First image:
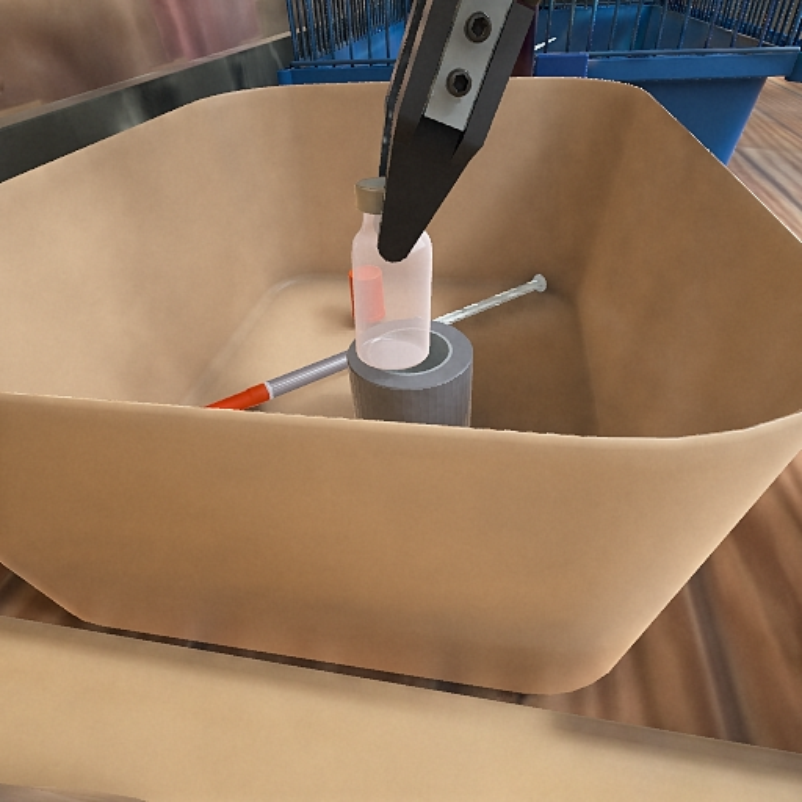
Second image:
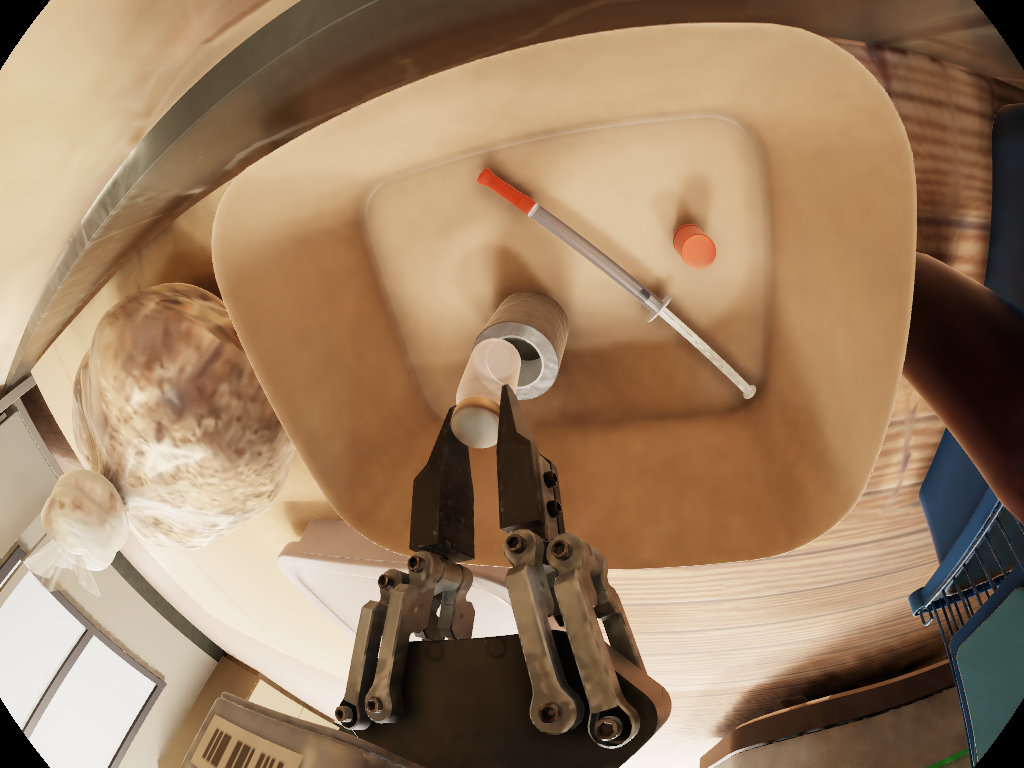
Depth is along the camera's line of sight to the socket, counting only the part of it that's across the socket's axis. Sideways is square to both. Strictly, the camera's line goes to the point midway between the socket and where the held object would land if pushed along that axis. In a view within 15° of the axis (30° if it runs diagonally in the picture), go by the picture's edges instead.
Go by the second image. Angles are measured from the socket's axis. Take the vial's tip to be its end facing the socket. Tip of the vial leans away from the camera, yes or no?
Yes
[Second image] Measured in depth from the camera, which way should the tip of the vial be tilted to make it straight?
Toward the camera
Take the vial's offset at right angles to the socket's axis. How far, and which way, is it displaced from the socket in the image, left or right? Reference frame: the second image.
8 mm left
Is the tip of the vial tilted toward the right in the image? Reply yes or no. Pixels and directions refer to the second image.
no
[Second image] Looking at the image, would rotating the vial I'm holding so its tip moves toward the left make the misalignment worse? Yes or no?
Yes
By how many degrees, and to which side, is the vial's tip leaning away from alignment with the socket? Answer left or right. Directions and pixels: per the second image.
6 degrees, left
